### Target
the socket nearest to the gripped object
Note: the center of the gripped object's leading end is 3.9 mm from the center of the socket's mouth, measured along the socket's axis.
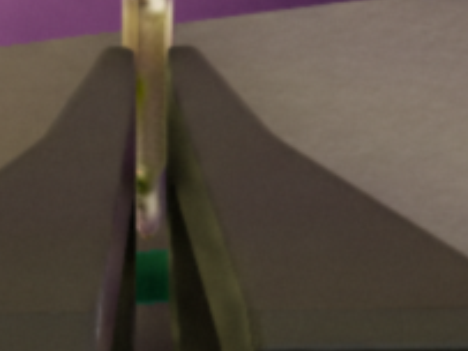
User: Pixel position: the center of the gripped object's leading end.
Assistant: [147, 235]

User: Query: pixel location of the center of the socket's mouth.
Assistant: [151, 276]

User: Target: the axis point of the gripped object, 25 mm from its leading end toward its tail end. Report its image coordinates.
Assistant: [148, 25]

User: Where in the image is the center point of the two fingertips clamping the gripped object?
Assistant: [149, 98]

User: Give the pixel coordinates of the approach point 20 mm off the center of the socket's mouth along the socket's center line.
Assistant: [156, 129]

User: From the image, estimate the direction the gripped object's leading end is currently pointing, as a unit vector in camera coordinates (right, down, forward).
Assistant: [-0.01, 0.84, 0.55]

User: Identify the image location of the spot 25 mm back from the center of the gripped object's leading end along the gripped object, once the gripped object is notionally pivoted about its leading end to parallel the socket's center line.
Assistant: [153, 44]

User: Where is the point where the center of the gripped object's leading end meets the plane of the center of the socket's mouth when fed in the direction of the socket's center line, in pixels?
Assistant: [146, 263]

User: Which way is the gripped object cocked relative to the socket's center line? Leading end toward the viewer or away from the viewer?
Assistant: toward

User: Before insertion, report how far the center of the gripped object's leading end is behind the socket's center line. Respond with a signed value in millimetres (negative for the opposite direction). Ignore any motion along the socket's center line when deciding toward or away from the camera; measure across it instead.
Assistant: +2.0

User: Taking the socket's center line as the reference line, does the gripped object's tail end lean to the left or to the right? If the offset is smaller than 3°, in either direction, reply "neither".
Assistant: neither
